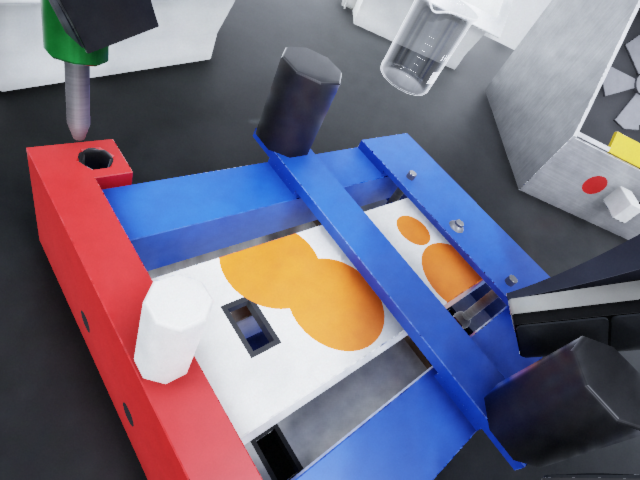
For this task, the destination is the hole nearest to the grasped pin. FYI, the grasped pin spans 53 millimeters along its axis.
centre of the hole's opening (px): (96, 158)
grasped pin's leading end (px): (78, 139)
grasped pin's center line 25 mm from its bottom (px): (76, 53)
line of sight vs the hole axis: 48.3 deg
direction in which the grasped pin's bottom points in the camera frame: [-0.29, 0.79, 0.54]
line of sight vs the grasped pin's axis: 64.4 deg
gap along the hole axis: 2.6 mm
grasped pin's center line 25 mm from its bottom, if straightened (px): (76, 63)
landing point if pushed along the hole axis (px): (79, 145)
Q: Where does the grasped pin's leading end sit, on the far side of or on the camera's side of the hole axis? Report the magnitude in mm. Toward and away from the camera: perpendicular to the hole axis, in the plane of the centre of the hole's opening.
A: far side, 5.1 mm
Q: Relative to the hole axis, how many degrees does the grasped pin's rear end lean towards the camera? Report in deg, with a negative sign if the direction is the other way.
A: -13.9
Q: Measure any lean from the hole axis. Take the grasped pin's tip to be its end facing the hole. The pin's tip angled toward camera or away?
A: toward
